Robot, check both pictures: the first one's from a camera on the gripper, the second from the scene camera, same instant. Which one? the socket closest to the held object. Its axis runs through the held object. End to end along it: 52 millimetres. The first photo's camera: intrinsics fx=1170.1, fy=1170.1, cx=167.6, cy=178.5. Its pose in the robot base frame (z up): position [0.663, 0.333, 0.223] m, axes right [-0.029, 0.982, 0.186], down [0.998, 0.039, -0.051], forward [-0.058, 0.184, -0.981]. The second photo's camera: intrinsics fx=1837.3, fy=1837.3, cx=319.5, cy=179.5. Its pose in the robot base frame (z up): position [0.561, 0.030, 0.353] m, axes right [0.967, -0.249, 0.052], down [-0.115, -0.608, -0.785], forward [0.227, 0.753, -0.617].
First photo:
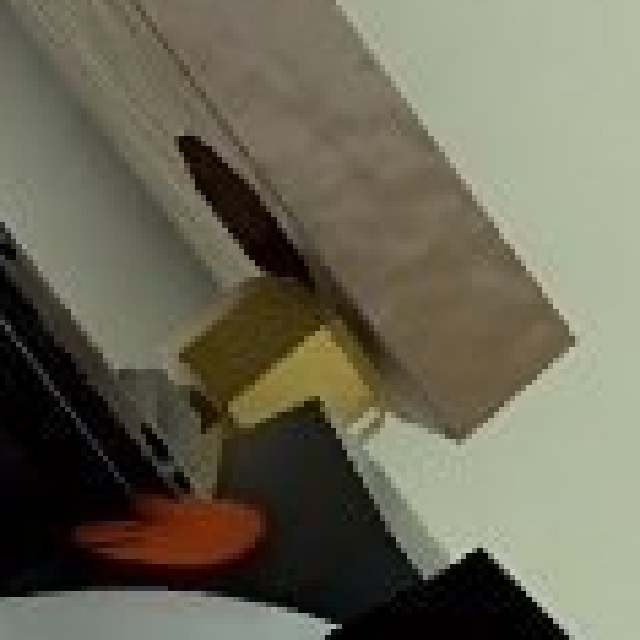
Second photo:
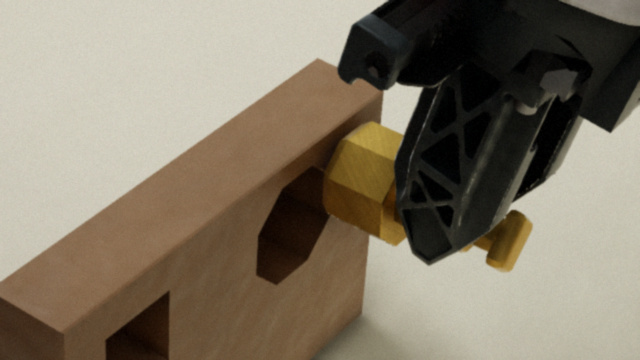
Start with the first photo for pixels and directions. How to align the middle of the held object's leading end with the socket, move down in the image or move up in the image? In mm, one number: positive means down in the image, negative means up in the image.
-20.3

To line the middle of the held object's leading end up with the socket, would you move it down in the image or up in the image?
Up

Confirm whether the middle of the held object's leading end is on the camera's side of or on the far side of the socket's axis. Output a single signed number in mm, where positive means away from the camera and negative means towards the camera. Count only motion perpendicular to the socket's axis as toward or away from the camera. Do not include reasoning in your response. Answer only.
-4.4

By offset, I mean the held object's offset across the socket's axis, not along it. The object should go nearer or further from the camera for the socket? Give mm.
Further, 4.4 mm.
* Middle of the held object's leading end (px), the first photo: (329, 337)
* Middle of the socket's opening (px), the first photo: (246, 221)
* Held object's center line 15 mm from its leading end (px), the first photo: (248, 404)
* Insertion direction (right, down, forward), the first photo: [0.78, -0.60, 0.18]
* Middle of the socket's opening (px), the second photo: (295, 225)
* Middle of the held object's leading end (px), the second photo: (347, 167)
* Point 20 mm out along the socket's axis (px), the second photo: (359, 258)
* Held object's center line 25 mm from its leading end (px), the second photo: (428, 204)
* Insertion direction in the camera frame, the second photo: [-0.80, -0.40, 0.44]
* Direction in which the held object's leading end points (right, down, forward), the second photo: [-0.80, -0.38, 0.46]
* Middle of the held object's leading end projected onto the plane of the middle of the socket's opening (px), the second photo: (340, 164)
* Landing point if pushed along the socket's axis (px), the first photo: (341, 327)
